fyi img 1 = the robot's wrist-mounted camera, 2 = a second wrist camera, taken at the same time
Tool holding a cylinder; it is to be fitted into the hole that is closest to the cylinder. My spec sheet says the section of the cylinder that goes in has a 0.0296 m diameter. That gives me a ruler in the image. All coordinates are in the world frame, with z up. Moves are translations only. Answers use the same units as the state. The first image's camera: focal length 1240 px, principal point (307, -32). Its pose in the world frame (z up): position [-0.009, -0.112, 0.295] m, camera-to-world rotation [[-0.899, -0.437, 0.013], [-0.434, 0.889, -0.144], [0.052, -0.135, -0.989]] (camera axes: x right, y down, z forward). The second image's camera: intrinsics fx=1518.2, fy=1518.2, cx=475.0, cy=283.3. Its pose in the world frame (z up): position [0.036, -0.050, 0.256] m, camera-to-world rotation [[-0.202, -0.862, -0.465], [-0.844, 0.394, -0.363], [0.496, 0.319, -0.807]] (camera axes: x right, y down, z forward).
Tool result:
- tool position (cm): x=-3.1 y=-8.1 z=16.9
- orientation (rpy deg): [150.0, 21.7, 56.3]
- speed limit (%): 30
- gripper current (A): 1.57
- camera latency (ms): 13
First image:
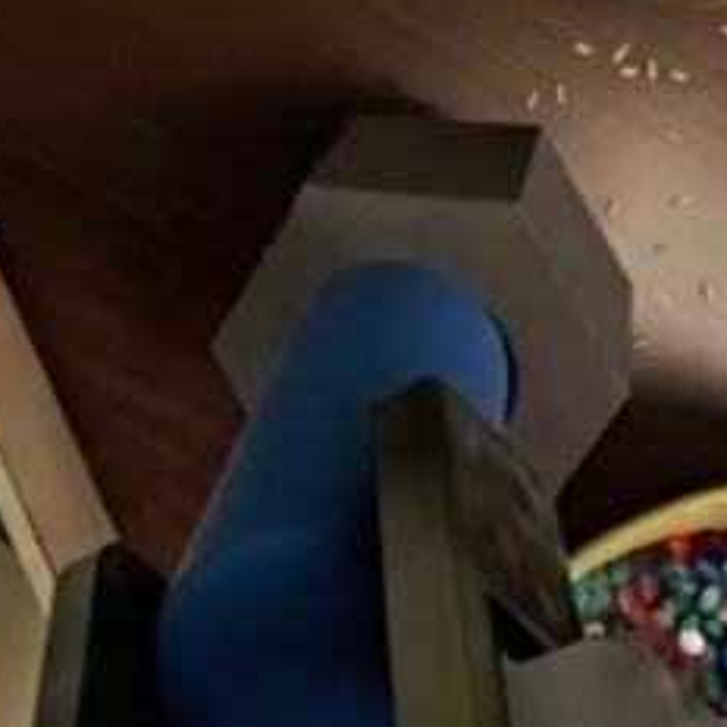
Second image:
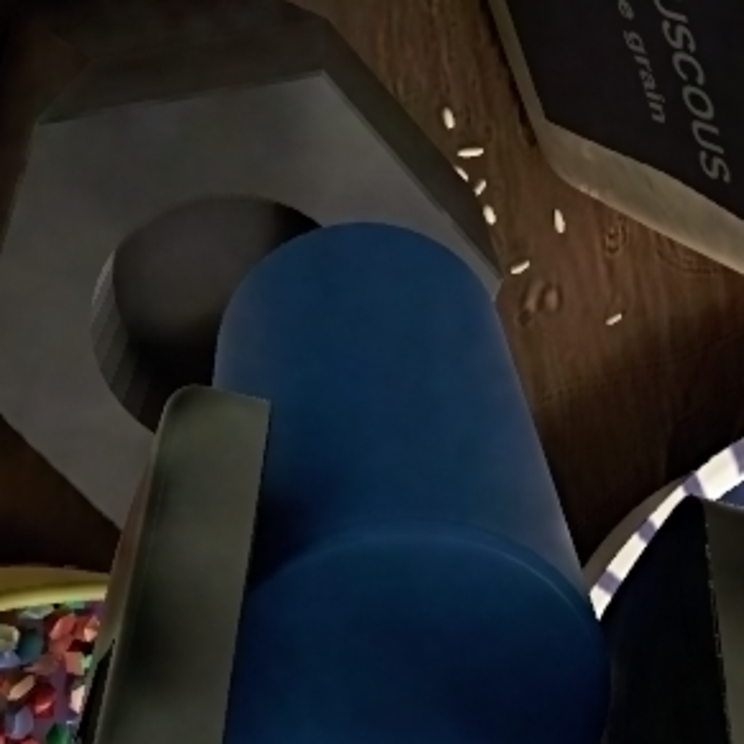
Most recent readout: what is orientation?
[150.0, 21.7, 56.3]
